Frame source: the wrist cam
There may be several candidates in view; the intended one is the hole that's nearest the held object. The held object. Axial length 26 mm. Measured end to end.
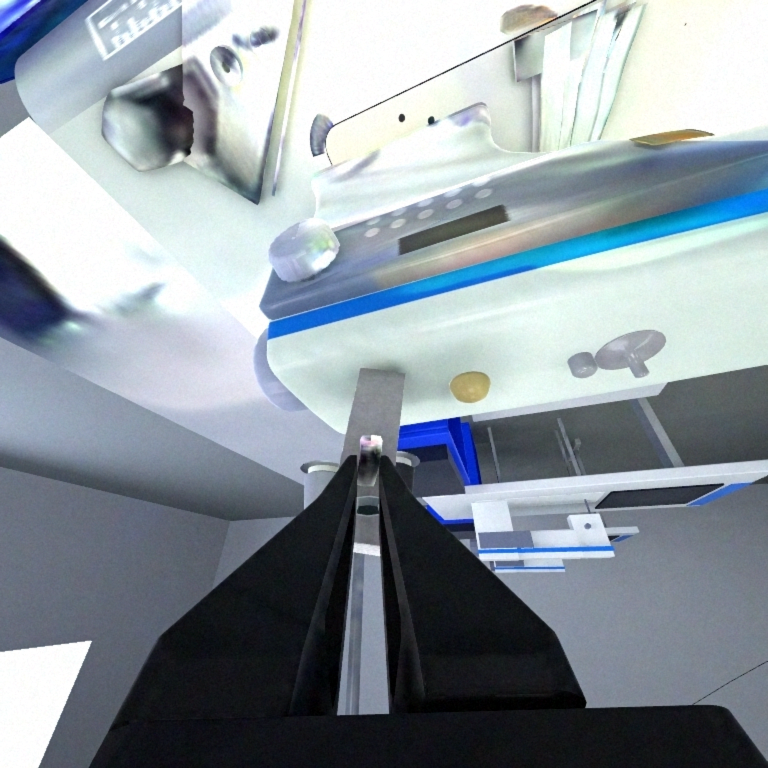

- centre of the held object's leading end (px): [365, 481]
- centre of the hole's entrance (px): [368, 506]
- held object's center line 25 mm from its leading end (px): [371, 442]
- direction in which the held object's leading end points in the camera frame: [-0.11, 0.74, 0.66]
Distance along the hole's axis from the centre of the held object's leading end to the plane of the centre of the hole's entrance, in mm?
Unclear from nearly end-on: probably 6 to 21 mm. A side view would help.
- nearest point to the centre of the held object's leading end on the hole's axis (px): [369, 496]
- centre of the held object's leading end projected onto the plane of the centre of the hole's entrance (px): [365, 491]
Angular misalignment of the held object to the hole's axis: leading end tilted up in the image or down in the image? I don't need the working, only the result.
down
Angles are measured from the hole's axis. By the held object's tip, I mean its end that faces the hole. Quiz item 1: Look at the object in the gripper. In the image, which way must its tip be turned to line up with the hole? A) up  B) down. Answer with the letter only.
A
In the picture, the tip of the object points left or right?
left
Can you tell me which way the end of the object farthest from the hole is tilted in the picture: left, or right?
Right
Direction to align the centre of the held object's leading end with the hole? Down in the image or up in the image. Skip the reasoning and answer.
down
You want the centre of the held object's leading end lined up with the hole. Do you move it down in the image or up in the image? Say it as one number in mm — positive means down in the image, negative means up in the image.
6.0
